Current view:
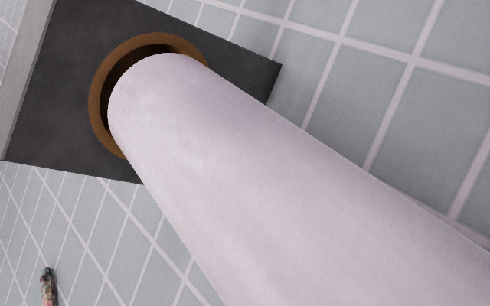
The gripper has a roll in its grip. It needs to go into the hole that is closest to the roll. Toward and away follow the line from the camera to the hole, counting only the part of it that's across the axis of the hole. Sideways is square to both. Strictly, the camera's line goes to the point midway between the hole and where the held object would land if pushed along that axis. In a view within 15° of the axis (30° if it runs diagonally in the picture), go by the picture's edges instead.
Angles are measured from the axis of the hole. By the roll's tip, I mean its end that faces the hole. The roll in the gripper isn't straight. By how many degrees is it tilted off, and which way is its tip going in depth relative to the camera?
5°, tip away from the camera
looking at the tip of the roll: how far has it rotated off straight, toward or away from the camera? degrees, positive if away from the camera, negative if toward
+5°
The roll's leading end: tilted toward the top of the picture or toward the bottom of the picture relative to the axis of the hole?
up
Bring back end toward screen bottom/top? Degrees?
Toward screen top, 4°
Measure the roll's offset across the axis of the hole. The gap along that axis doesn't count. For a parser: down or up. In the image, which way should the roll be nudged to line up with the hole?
up
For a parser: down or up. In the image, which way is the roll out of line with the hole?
down
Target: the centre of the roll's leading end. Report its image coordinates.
(164, 109)
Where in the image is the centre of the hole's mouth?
(155, 100)
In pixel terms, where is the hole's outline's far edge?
(193, 126)
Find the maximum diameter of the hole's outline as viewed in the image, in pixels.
113 px
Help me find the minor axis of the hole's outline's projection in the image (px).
100 px
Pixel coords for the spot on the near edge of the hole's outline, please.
(110, 69)
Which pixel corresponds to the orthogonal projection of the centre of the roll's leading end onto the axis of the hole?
(166, 107)
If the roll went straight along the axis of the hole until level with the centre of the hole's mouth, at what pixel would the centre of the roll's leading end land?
(153, 101)
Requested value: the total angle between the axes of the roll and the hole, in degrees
7 degrees
